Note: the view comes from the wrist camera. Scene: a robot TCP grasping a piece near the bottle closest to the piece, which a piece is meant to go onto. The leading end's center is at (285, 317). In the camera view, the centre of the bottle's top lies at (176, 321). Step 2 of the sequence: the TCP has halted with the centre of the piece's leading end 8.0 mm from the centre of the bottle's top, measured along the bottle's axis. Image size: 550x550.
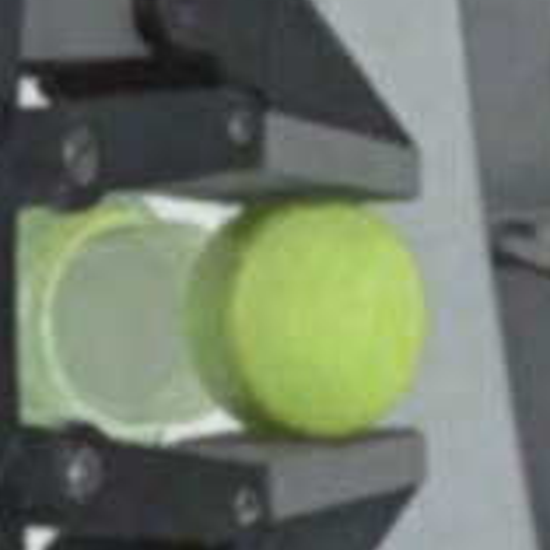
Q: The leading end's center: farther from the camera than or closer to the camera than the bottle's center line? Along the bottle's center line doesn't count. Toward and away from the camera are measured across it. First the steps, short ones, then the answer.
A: Leading end at (285, 317), bottle at (176, 321)
Gap along the axis ≈ 8.0 mm
Pushed straight on, it lands at (249, 320)
Its miss has a component of 72.6 px farther from the camera
Scale that way ≈ 6.08 px/mm
Offset = 72.6 / 6.08 = 11.9 mm
So: farther
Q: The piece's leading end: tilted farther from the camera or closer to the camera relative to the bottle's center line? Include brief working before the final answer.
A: Leading end at (285, 317)
10 mm back along its center line: (324, 316)
If it were straight, that would be at (334, 315)
The difference has a component of 9.9 px closer to the camera
At about 6.05 px/mm, that's 9.9 / 6.05 = 1.6 mm
Its tail end leans asin(1.6 / 10) = 9° that way, so its leading end points farther from the camera
So: farther
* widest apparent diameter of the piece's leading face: 236 px
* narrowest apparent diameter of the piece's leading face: 198 px
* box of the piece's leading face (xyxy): [182, 199, 380, 435]
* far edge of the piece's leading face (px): (380, 312)
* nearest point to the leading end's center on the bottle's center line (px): (211, 319)
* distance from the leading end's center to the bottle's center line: 11.9 mm
